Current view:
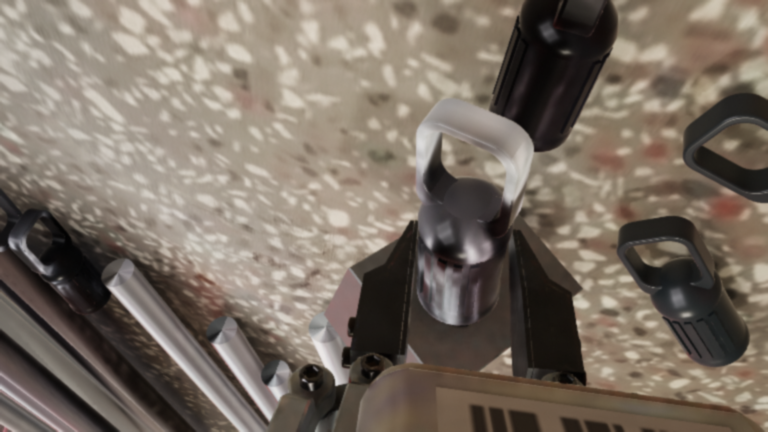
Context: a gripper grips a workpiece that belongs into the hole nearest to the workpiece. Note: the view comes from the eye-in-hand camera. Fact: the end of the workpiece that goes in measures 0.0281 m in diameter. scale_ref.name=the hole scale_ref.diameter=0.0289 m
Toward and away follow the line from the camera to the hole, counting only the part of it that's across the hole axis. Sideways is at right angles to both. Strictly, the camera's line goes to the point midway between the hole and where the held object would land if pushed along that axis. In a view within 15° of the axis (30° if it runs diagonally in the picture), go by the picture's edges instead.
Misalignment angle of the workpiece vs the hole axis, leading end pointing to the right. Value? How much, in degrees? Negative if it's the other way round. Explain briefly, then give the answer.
Leading end at (457, 289)
50 mm back along its center line: (468, 200)
If it were straight, that would be at (523, 214)
The difference has a component of 50.1 px to the left
At about 3.66 px/mm, that's 50.1 / 3.66 = 13.7 mm
Its tail end leans asin(13.7 / 50) = 16° that way, so its leading end points to the right
Answer: 16
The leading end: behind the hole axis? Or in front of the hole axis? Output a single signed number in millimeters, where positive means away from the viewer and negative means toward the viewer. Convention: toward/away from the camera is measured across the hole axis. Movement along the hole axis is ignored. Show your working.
Leading end at (457, 289), hole at (455, 288)
Gap along the axis ≈ 13.6 mm
Pushed straight in, it lands at (443, 305)
Its miss has a component of 19.9 px toward the viewer
Scale that way ≈ 2.39 px/mm
Offset = 19.9 / 2.39 = 8.3 mm
Answer: -8.3
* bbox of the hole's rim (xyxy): [417, 252, 491, 326]
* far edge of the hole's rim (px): (476, 263)
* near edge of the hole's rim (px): (431, 315)
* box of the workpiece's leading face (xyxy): [416, 254, 498, 326]
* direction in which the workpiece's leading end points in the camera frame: [0.03, 0.58, 0.82]
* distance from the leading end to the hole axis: 8.3 mm
